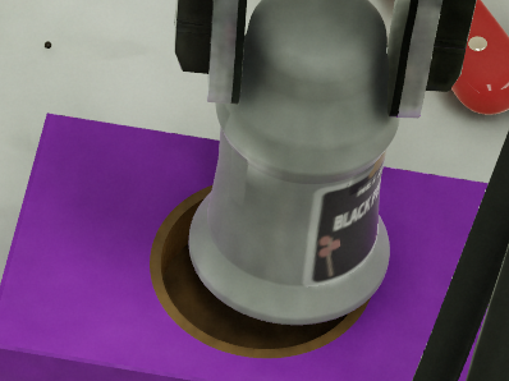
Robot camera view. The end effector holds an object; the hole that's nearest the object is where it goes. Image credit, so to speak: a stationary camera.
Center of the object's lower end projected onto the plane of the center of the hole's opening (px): (287, 264)
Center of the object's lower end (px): (288, 250)
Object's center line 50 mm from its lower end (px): (309, 91)
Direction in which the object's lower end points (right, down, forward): [-0.04, 0.67, 0.74]
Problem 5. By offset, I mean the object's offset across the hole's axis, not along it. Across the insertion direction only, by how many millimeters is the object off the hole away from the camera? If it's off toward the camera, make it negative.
+1 mm
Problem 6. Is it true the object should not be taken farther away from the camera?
Yes
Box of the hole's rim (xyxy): [160, 185, 364, 349]
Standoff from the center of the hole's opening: 5 mm
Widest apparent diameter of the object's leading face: 201 px
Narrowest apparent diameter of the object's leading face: 149 px
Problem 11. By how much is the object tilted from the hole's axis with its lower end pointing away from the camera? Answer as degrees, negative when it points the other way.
-5
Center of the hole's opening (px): (262, 265)
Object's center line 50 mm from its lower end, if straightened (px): (301, 106)
